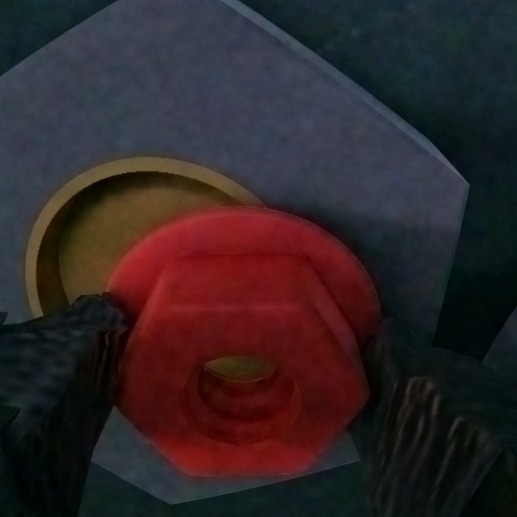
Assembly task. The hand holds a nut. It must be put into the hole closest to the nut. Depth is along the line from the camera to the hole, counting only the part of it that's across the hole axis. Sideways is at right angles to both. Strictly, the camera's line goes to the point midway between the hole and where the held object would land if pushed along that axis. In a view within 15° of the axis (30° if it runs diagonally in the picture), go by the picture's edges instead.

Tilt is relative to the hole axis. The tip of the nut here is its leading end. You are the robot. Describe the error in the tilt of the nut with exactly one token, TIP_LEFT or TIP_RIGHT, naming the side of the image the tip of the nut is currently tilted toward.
TIP_LEFT
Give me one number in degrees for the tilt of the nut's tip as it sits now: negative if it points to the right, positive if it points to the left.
+8°
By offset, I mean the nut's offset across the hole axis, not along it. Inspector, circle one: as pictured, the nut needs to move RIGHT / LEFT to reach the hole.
Left
